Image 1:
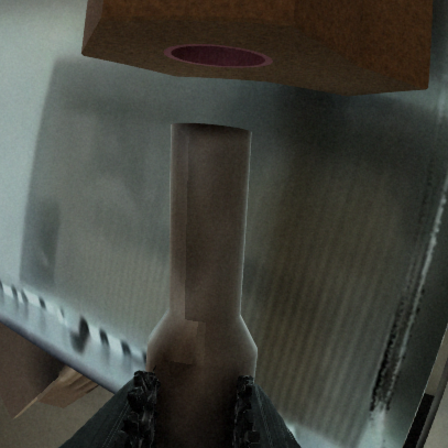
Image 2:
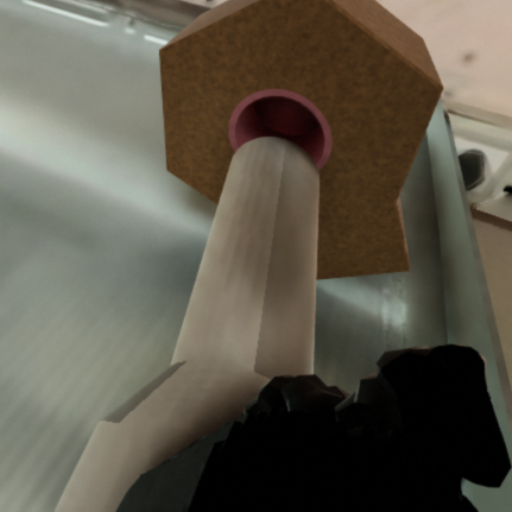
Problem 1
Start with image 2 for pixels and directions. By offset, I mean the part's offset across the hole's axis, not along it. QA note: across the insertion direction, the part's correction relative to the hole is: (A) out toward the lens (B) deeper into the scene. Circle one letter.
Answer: B
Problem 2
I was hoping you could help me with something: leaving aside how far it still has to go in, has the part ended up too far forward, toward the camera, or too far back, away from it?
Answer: forward
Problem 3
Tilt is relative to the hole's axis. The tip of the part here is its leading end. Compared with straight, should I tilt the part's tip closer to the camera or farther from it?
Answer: Closer to the camera.
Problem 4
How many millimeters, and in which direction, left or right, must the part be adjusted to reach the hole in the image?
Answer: 1.1 mm, left
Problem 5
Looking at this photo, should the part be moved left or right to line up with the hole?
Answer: It should be moved left.
